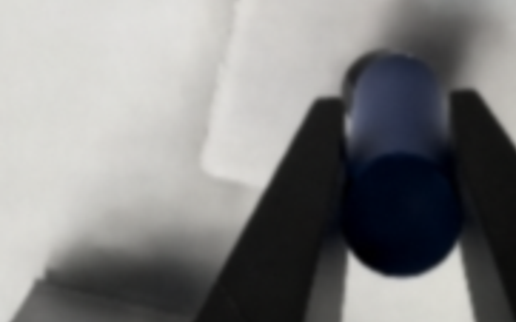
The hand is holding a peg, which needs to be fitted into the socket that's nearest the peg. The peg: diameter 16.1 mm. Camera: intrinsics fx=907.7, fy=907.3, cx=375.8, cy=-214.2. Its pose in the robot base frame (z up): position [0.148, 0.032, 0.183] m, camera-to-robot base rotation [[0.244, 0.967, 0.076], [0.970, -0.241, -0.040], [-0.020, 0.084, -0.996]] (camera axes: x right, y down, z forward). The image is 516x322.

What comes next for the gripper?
Tilt the peg's tail end 7° to the far side, pivoting on its leading end. Move the peg 2.0 mm left. Then push it straight in.

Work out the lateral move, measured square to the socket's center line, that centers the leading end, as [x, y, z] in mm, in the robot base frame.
[-0.3, -2.0, 0.0]

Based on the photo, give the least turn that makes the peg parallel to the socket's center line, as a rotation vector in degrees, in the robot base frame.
[2, 6, 0]

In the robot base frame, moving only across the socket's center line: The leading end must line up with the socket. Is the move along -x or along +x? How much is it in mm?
0.3 mm -x
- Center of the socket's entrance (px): (387, 93)
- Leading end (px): (398, 97)
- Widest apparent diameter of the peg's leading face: 89 px
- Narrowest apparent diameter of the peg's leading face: 87 px
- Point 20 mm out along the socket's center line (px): (386, 144)
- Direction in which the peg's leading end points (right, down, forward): [0.02, 0.03, 1.00]
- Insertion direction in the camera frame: [0.02, -0.08, 1.00]
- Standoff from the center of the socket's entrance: 2.5 mm
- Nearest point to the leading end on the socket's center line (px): (387, 98)
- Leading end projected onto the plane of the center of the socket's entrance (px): (398, 92)
